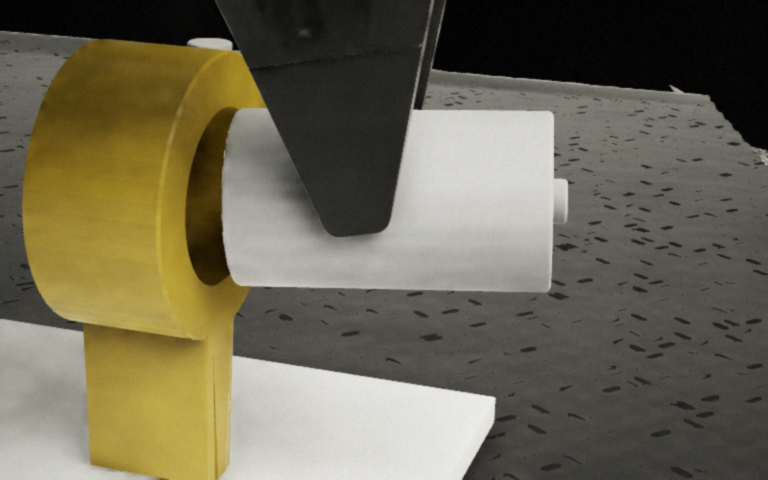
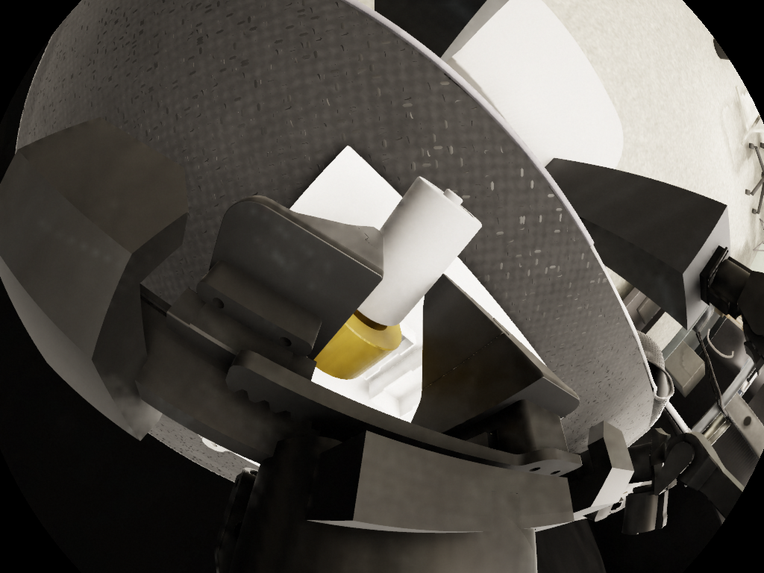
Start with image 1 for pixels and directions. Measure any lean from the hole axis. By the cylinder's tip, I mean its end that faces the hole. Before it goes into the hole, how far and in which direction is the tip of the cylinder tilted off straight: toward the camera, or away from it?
10° toward the camera

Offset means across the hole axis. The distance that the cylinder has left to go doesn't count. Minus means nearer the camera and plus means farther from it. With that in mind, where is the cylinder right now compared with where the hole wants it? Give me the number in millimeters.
-3 mm

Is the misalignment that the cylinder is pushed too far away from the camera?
No

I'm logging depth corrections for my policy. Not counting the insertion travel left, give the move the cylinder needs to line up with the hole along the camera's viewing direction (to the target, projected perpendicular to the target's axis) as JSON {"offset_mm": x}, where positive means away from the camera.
{"offset_mm": 3}

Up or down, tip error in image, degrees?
Down 6°

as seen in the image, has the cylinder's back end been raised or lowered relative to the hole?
it's been raised.
